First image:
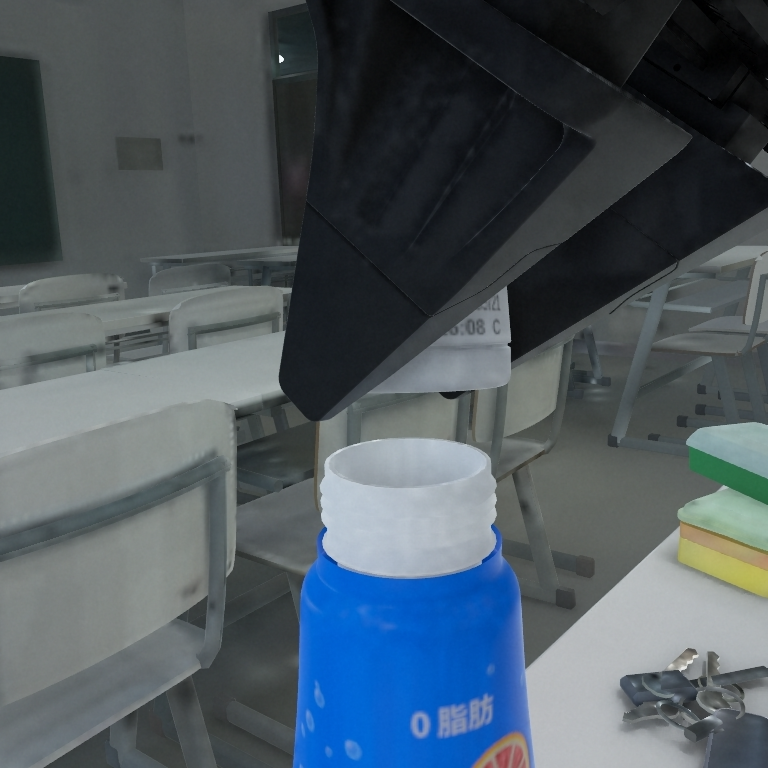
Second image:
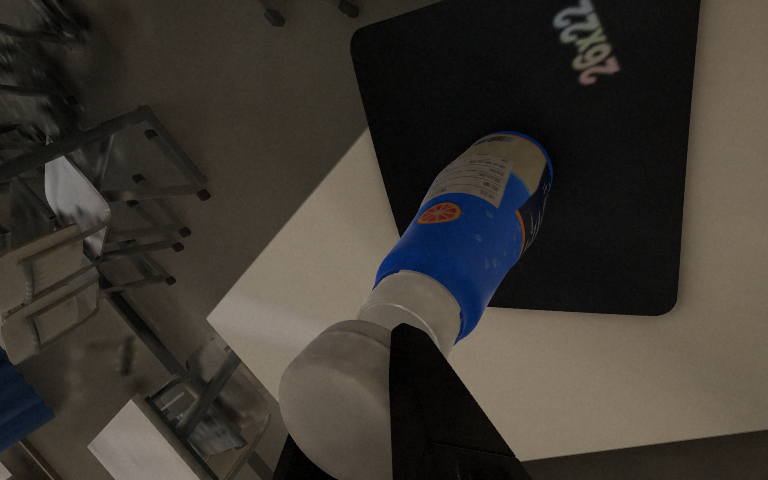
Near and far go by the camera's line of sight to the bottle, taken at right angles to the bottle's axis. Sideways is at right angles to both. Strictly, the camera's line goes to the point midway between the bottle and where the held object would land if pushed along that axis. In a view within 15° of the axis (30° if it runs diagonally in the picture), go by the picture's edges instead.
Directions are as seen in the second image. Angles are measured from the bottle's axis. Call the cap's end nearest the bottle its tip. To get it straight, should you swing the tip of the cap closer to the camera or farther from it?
closer
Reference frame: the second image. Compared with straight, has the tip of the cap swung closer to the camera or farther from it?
farther
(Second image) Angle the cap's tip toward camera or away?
toward
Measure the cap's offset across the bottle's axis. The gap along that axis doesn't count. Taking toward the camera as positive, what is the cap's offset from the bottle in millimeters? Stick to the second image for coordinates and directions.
-2.6 mm
